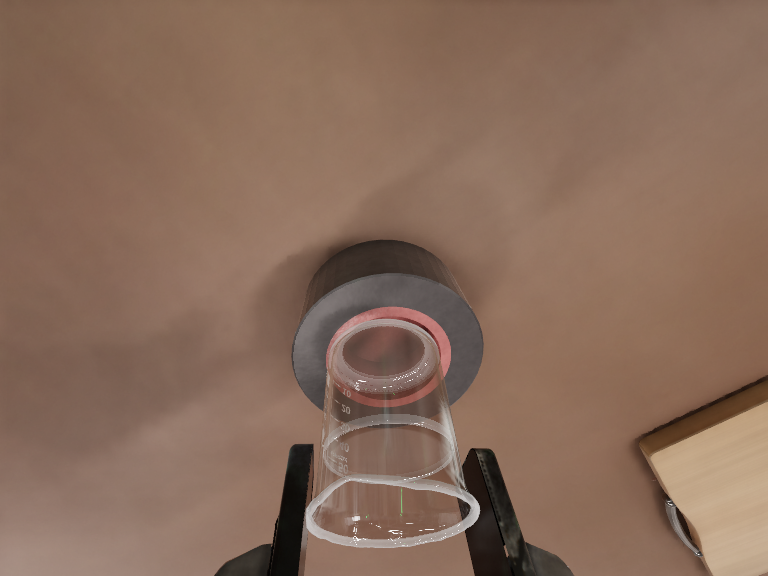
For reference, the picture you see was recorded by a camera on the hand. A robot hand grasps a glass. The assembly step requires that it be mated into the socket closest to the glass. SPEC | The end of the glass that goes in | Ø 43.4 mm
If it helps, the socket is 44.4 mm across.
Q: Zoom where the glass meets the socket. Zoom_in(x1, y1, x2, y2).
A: zoom_in(140, 156, 560, 576)
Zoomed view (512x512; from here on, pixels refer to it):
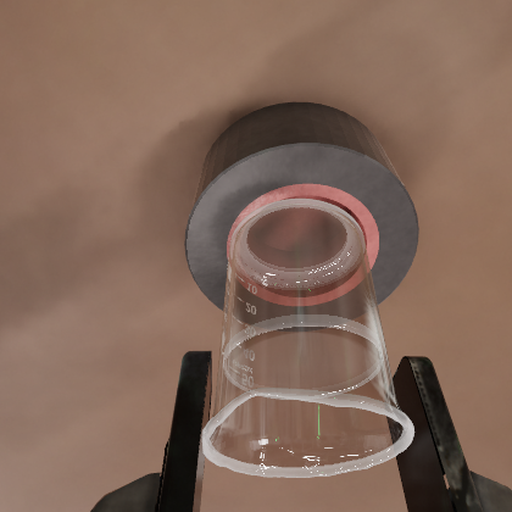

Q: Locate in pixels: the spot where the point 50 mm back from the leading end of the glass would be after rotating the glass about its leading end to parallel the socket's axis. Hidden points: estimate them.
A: (312, 370)

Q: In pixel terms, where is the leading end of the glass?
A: (297, 238)

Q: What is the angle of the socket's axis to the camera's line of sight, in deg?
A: 39°

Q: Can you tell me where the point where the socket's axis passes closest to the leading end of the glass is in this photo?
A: (304, 258)

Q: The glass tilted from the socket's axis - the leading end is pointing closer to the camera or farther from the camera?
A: closer

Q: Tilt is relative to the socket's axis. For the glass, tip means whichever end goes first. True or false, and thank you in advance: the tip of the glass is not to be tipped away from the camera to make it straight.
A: False

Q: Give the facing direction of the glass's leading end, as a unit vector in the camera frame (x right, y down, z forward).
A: [-0.04, -0.65, 0.76]

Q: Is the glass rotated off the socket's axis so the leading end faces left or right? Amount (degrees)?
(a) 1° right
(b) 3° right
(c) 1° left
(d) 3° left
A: b

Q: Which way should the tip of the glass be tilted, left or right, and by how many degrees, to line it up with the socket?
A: Left, 3 degrees

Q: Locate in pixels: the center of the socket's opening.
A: (303, 249)

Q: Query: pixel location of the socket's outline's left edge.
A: (240, 258)

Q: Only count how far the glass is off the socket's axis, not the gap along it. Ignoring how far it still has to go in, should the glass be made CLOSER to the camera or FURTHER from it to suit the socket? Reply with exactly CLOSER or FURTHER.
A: FURTHER

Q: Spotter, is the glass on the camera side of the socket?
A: Yes

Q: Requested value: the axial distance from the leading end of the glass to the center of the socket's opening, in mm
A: 4.4 mm

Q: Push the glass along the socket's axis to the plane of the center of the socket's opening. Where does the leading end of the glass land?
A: (296, 230)

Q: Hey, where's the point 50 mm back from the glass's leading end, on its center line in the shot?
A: (304, 398)

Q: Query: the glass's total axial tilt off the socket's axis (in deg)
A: 13°
